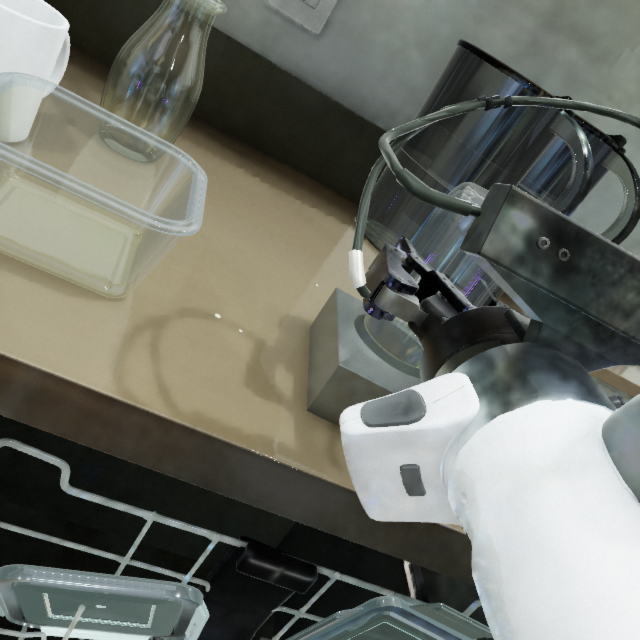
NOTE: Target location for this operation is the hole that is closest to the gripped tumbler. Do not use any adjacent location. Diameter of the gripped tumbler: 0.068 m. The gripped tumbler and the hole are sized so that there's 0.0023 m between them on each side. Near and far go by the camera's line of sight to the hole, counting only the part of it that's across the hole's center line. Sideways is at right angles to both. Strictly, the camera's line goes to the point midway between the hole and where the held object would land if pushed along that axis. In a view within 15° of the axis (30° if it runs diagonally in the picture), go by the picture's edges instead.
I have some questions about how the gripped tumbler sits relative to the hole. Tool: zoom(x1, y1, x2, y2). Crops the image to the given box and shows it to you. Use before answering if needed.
zoom(310, 220, 500, 410)
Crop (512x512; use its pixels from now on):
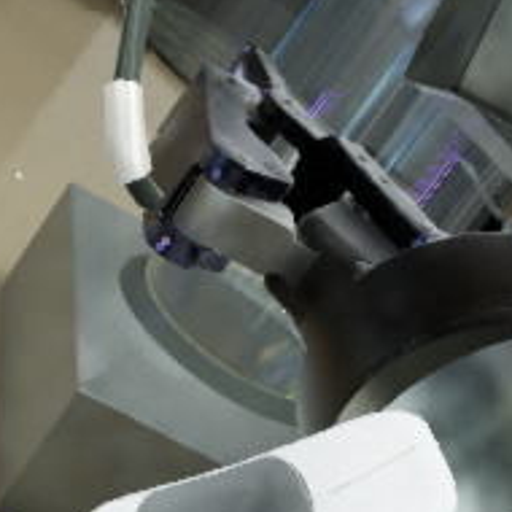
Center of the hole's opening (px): (228, 337)
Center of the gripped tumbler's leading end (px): (239, 327)
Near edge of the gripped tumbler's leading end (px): (212, 362)
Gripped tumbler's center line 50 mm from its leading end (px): (340, 189)
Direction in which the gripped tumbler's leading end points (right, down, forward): [-0.50, 0.76, 0.41]
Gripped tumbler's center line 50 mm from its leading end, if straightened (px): (341, 189)
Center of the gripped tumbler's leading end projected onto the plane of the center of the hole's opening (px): (234, 333)
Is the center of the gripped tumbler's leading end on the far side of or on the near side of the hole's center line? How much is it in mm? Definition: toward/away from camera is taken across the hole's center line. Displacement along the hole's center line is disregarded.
Far side, 5.5 mm
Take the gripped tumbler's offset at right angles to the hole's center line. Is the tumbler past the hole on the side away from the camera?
Yes
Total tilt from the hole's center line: 0.8°
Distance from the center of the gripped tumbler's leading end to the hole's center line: 5.5 mm
